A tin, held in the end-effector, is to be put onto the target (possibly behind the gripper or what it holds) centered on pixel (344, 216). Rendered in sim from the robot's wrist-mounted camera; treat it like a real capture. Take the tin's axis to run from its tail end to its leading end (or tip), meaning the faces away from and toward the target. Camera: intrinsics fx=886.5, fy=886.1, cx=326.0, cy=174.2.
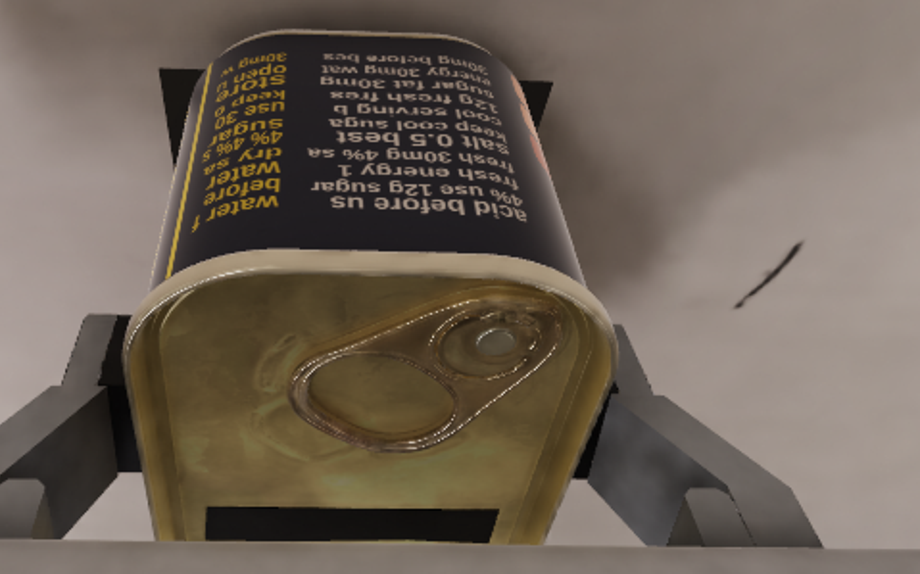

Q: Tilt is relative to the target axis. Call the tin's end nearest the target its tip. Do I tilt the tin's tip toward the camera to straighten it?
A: Yes.
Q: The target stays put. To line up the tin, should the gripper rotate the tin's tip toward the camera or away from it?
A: Rotate the tip 8° toward the camera.
